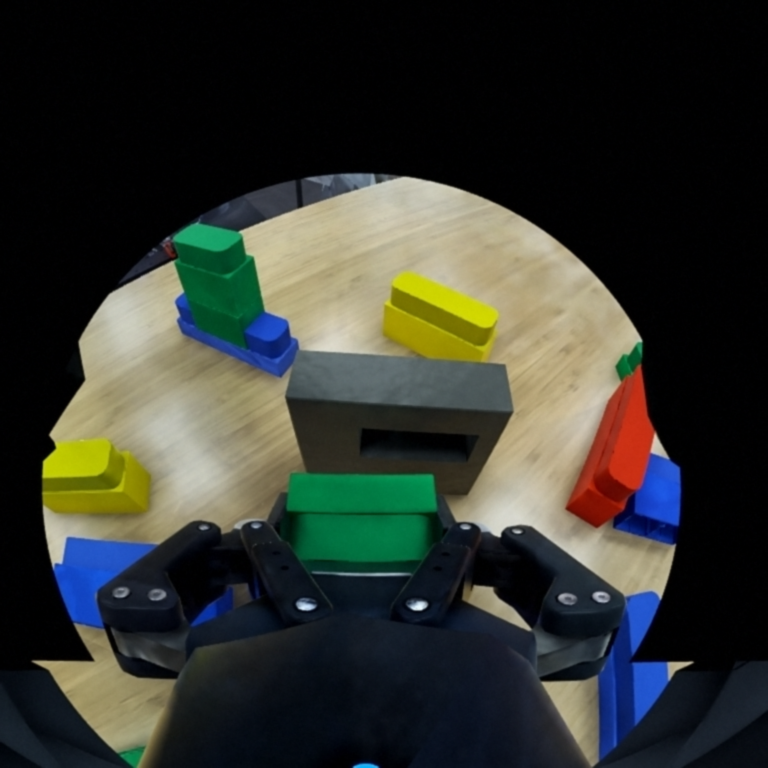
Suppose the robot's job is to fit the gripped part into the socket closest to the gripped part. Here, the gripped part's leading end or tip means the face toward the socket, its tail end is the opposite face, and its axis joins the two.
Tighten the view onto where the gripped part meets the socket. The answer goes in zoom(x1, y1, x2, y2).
zoom(190, 240, 560, 610)
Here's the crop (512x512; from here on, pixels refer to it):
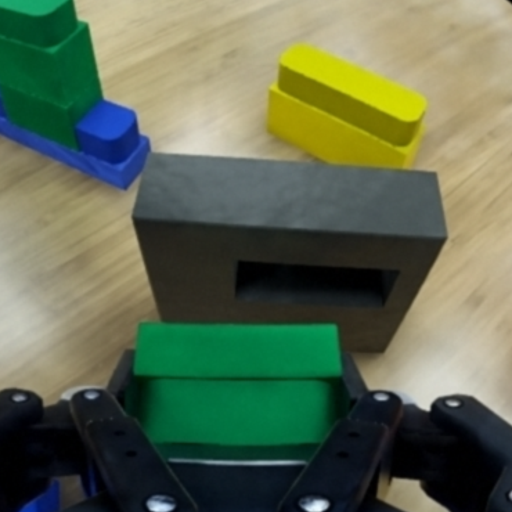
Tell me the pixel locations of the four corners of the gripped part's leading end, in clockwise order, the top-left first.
[138, 321], [337, 323], [324, 368], [151, 367]
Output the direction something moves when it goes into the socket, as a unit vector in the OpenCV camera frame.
[0.05, -0.78, 0.62]
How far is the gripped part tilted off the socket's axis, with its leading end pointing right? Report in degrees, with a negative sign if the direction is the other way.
-4
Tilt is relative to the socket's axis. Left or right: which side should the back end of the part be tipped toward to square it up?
Left
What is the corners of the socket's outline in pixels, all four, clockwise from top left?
[233, 260], [400, 270], [383, 308], [234, 300]
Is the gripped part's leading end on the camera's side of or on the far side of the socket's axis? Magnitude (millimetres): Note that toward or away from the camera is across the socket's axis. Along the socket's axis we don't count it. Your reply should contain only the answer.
camera's side, 18.9 mm
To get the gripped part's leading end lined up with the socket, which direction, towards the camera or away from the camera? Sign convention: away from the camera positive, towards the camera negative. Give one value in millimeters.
18.9
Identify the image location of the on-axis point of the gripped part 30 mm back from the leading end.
[237, 431]
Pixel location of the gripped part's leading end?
[237, 348]
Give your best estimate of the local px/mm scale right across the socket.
2.5
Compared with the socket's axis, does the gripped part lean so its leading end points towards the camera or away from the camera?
away
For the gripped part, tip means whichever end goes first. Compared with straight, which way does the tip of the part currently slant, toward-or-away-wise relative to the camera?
Away from the camera
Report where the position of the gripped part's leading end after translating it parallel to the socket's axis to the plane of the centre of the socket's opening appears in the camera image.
[245, 258]
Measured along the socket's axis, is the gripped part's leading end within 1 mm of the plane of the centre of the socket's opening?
no
